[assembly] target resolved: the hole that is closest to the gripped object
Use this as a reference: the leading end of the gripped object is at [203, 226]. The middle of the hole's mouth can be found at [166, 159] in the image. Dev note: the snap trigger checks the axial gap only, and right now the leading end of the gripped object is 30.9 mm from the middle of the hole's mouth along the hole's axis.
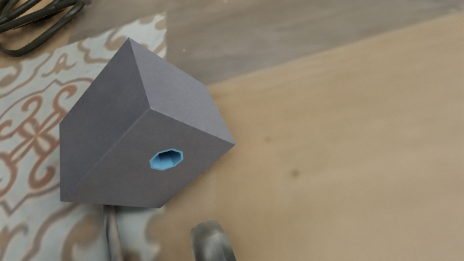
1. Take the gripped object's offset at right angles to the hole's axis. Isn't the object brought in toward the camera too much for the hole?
Yes

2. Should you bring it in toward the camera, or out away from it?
Out away from it

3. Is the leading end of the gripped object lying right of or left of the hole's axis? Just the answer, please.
Right
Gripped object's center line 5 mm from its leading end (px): [209, 244]
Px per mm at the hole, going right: 2.8
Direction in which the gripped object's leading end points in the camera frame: [-0.38, -0.76, 0.53]
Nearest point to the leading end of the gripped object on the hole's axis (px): [191, 241]
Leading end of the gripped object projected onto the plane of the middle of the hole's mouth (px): [174, 142]
